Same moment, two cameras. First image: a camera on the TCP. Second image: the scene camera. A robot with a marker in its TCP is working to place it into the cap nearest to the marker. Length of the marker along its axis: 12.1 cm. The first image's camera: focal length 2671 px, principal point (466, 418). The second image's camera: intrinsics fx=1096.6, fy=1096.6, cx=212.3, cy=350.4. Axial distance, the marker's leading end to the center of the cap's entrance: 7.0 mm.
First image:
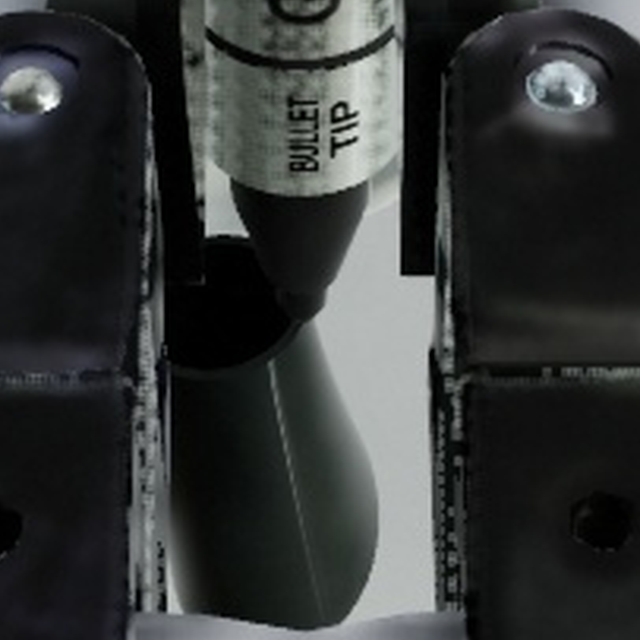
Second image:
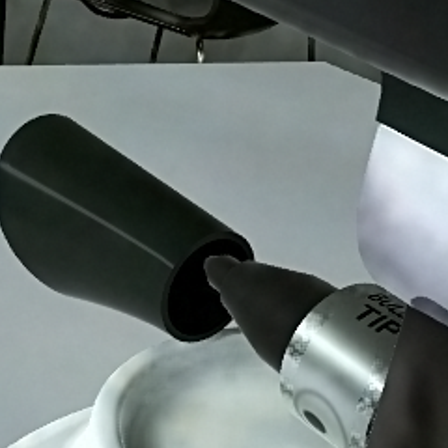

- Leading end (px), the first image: (302, 318)
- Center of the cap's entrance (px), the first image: (215, 305)
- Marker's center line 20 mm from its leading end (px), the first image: (300, 148)
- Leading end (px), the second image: (208, 261)
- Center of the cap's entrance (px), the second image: (209, 287)
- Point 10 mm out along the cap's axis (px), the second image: (262, 322)
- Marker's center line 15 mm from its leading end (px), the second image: (287, 317)
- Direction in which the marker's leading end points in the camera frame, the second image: [-0.56, -0.44, 0.70]
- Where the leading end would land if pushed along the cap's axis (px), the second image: (170, 237)
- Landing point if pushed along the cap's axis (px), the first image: (312, 374)
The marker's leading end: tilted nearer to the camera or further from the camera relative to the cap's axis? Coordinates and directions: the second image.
Further
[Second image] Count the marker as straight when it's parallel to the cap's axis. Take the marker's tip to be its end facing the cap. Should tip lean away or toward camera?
toward
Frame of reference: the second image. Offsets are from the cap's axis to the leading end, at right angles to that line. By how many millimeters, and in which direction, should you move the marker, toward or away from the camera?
11.0 mm away from the camera
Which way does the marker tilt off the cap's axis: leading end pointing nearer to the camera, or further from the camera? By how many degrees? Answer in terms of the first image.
3° further
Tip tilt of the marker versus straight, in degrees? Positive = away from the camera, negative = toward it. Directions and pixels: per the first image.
+3°
